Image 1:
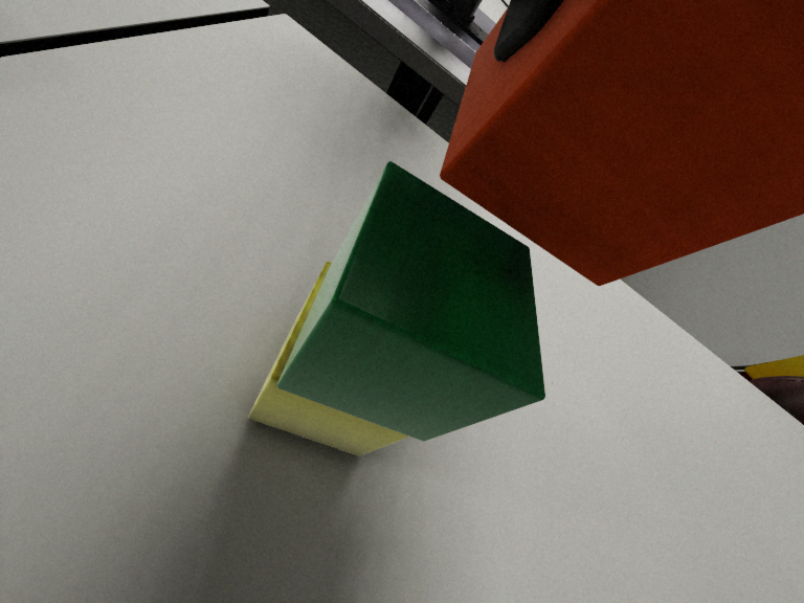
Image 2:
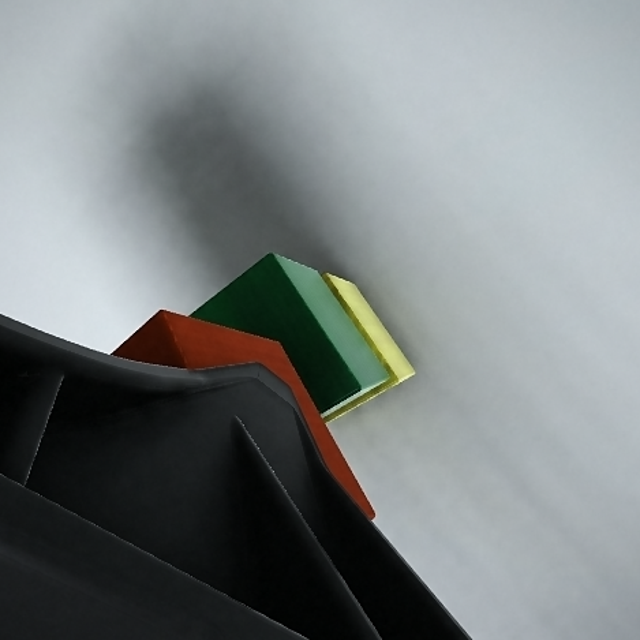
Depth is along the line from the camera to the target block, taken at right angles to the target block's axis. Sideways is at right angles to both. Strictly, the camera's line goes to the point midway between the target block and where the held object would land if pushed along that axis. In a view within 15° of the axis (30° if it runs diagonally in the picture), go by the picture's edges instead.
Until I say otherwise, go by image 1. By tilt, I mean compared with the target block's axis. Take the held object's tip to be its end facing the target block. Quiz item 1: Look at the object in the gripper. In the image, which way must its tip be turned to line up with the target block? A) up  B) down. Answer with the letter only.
B
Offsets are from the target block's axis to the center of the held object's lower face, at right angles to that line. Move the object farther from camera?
No
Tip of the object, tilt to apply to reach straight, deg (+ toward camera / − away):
9°
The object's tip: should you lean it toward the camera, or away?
toward
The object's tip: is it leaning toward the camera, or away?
away
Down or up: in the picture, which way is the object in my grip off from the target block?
up
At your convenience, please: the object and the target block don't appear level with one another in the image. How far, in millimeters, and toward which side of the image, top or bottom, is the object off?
Toward the top, 4.6 mm
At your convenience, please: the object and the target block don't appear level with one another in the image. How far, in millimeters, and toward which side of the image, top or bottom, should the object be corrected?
Toward the bottom, 4.6 mm
